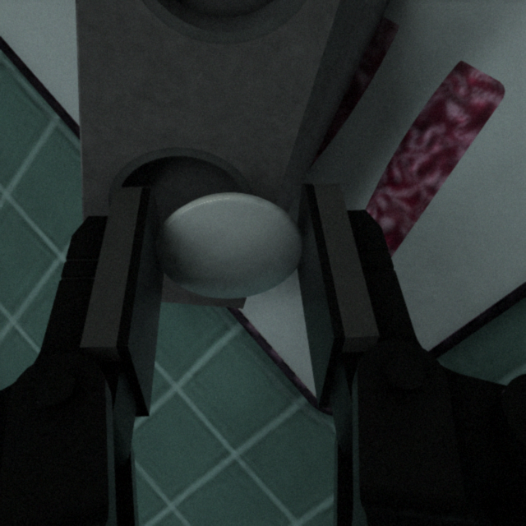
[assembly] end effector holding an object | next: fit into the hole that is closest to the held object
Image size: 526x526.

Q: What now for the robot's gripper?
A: Shift the object 10.5 mm left and 10.1 mm away from the camera. Then push it straight in.
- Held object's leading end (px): (229, 226)
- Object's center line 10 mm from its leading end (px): (230, 262)
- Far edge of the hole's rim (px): (184, 251)
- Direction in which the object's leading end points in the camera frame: [-0.06, -0.75, 0.66]
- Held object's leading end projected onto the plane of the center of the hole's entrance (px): (227, 175)
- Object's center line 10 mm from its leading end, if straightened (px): (230, 261)
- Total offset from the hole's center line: 14.5 mm
